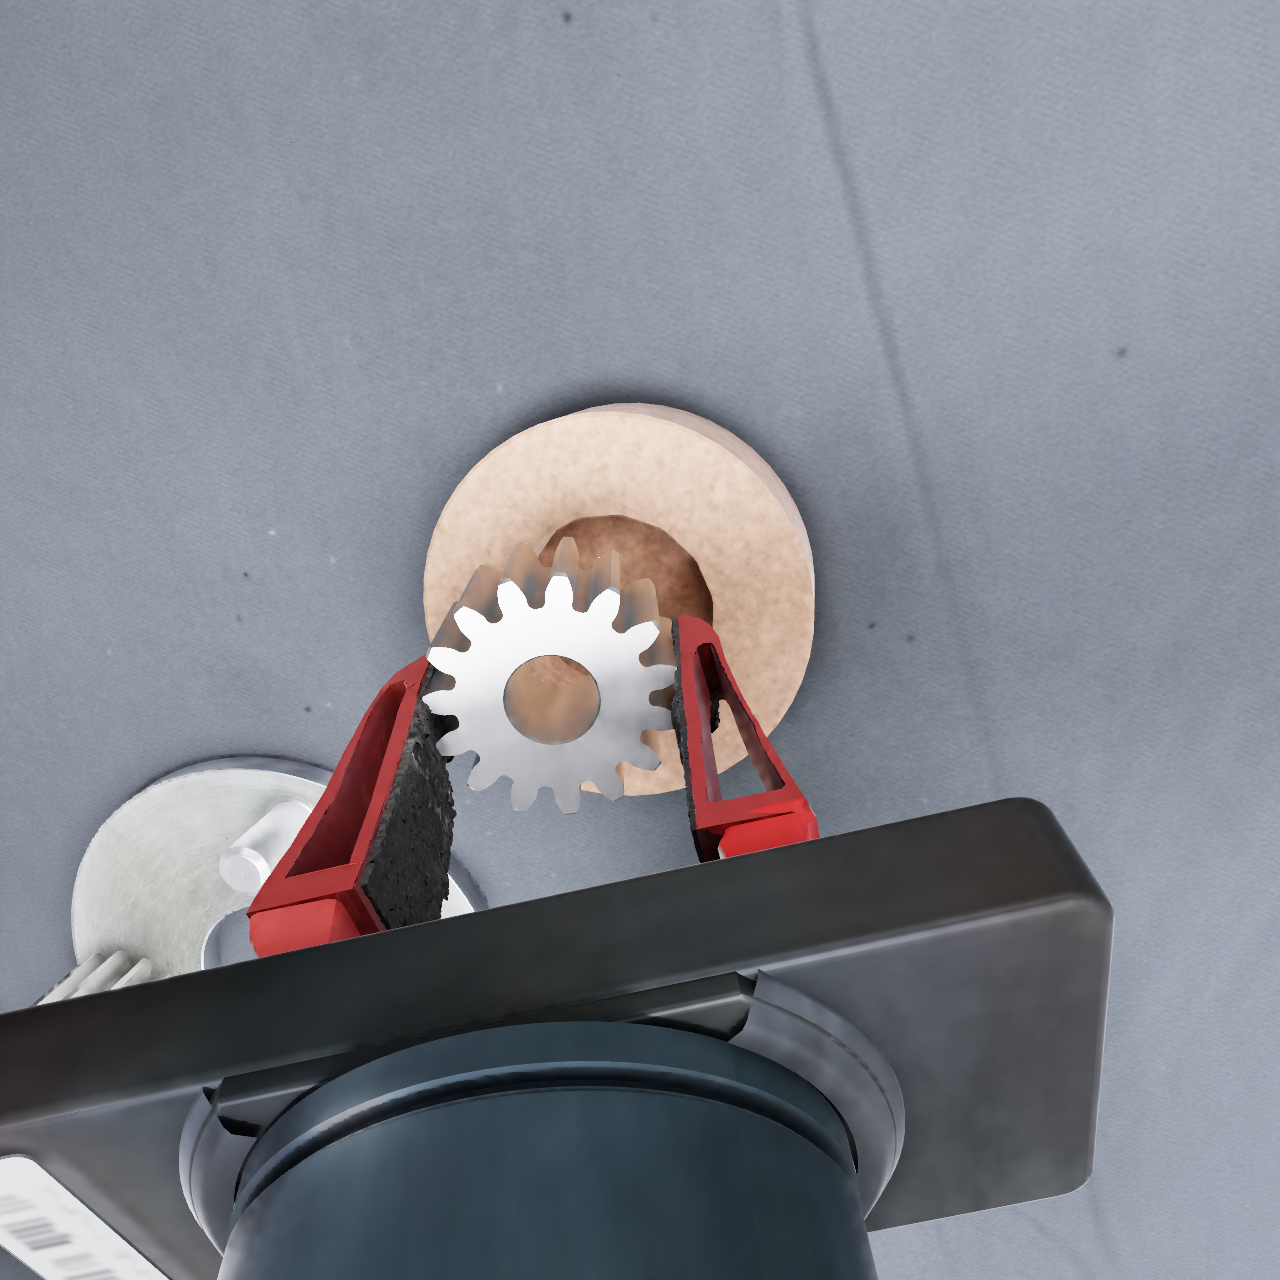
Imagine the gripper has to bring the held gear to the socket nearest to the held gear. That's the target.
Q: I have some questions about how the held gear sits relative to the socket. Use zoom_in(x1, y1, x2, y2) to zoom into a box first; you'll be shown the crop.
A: zoom_in(370, 370, 830, 830)
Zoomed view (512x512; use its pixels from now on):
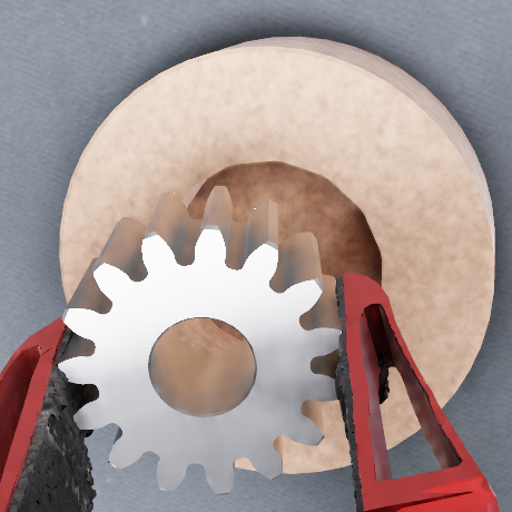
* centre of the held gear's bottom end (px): (212, 308)
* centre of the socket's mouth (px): (269, 274)
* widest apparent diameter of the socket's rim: 228 px
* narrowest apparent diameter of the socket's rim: 213 px
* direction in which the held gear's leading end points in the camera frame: [-0.03, -0.33, 0.94]
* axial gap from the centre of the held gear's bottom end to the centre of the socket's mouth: 31.0 mm
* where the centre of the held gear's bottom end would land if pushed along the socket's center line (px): (252, 259)
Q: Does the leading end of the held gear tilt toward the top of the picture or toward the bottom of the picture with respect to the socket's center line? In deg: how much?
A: up, 1°
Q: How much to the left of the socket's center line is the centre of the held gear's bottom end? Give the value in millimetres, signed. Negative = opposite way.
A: +3.3
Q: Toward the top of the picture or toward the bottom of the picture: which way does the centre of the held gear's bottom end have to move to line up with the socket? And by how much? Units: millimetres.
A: down, 2.8 mm
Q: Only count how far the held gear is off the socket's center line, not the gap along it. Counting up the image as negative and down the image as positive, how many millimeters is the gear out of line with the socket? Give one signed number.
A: -2.8 mm
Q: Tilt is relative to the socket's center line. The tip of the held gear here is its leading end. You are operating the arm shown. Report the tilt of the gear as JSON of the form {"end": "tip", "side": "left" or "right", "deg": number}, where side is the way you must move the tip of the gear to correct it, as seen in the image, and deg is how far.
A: {"end": "tip", "side": "right", "deg": 11}
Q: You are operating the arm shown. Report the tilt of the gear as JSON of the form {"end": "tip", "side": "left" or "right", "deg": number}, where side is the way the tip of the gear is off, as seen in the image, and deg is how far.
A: {"end": "tip", "side": "left", "deg": 11}
